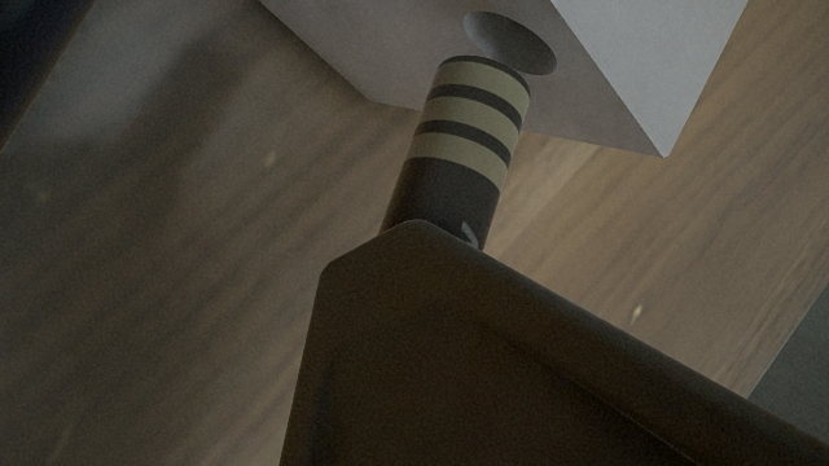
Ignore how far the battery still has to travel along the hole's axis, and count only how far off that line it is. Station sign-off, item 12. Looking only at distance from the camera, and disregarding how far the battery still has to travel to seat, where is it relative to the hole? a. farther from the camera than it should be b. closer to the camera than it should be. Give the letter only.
b
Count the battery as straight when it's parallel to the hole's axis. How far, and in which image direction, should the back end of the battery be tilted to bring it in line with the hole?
9.7° to the left
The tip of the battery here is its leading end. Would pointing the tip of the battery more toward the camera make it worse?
No
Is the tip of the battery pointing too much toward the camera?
No
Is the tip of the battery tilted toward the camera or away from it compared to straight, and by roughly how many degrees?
Away from the camera, 9.2°
